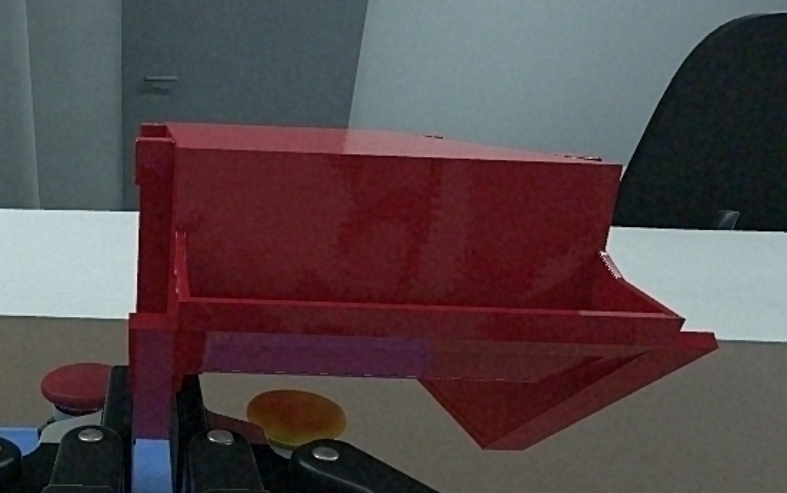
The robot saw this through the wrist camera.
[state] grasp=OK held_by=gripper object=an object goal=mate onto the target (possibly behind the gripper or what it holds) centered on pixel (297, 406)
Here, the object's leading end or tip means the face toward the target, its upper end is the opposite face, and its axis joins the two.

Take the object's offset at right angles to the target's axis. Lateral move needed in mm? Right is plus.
9.8 mm
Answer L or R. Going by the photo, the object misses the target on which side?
L
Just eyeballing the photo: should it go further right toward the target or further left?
It should go further right.
